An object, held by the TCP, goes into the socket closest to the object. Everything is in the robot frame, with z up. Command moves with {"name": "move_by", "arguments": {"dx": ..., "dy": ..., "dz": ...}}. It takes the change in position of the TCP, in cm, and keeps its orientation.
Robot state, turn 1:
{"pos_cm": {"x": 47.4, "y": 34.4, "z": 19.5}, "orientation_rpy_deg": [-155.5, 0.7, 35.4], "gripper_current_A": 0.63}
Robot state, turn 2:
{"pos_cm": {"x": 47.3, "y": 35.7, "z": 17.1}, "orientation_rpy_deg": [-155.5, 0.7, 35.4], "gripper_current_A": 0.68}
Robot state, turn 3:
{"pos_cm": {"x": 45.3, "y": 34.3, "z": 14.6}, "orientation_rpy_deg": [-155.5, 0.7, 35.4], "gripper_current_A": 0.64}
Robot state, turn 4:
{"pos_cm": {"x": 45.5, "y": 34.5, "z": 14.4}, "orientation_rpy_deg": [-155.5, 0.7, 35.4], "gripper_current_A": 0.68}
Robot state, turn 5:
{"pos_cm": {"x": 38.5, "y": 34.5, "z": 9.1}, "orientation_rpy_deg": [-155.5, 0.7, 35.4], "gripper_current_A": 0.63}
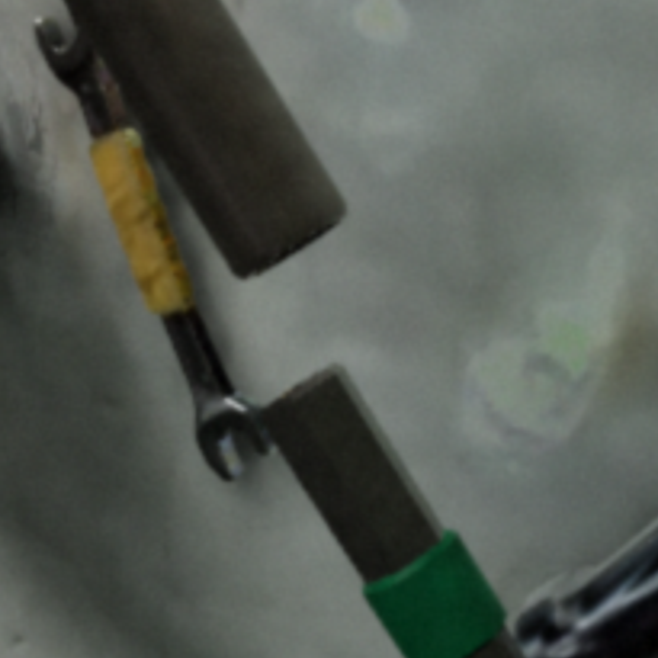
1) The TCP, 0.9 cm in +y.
{"name": "move_by", "arguments": {"dx": 0.0, "dy": 0.9, "dz": 0.0}}
